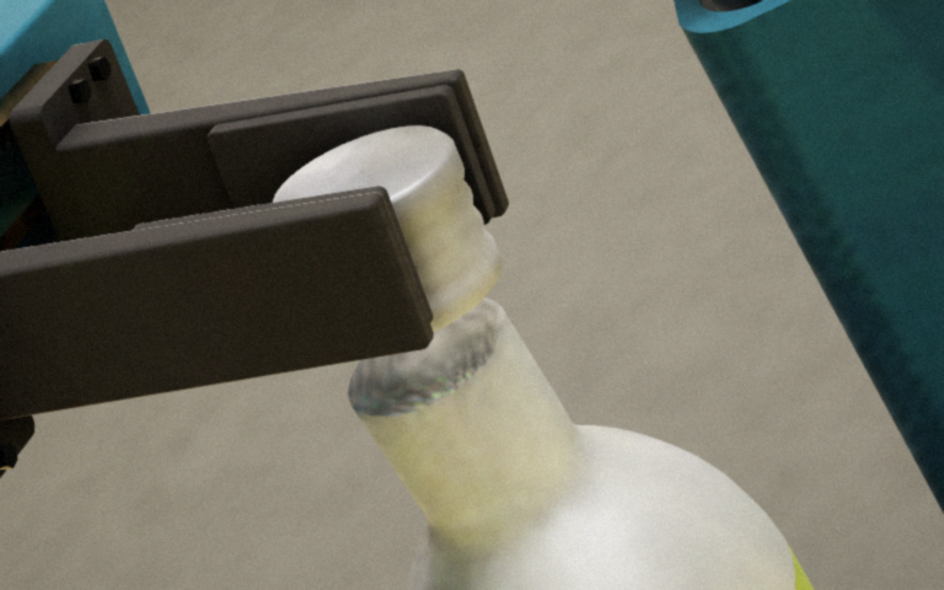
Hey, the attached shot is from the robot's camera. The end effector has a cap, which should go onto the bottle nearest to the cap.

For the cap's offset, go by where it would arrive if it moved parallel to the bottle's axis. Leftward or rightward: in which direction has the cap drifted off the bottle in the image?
Rightward
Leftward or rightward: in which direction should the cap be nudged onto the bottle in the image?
Leftward
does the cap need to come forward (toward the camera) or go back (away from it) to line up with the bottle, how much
back, 1.4 mm
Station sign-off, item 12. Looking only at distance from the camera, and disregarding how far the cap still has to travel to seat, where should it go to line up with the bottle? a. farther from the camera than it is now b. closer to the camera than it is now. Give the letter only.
a
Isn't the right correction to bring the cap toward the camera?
No
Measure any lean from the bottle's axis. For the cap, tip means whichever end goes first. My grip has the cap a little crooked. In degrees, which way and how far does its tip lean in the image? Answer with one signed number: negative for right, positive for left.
9°
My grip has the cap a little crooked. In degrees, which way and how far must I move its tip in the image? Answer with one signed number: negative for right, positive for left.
-9°
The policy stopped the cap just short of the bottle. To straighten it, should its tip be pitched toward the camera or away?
Its tip should be pitched away from the camera.
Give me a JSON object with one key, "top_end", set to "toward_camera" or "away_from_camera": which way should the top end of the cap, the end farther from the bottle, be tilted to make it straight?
{"top_end": "toward_camera"}
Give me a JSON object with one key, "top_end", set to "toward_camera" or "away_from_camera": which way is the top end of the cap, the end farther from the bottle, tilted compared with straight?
{"top_end": "away_from_camera"}
